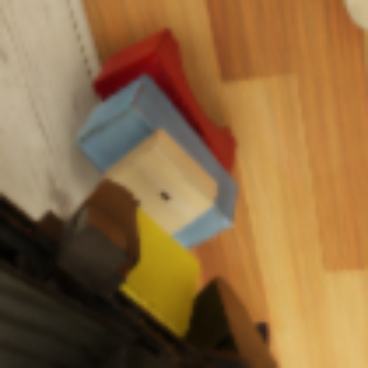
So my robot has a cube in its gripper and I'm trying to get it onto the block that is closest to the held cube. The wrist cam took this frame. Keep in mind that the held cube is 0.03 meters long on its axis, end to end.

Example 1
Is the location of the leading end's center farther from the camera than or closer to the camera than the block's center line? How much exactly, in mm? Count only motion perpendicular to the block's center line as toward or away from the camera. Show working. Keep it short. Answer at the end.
Leading end at [133, 256], block at [153, 199]
Gap along the axis ≈ 39.6 mm
Pushed straight on, it lands at [159, 183]
Its miss has a component of 17.4 px closer to the camera
Scale that way ≈ 2.42 px/mm
Offset = 17.4 / 2.42 = 7.2 mm
Answer: closer, 7.2 mm
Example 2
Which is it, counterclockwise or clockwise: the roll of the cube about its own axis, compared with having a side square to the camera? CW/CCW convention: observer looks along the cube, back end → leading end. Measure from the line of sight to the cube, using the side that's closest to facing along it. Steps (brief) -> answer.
Across its leading end, its midline runs from [97, 225] to [167, 287]
Square to the camera, that would run from [87, 239] to [179, 273]
So it's rolled about 27° clockwise
Answer: clockwise
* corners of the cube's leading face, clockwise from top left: [64, 250], [132, 198], [203, 263], [134, 309]
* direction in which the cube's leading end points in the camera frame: [0.15, -0.51, 0.85]
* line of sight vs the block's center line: 36 deg
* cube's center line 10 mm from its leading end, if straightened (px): [125, 279]
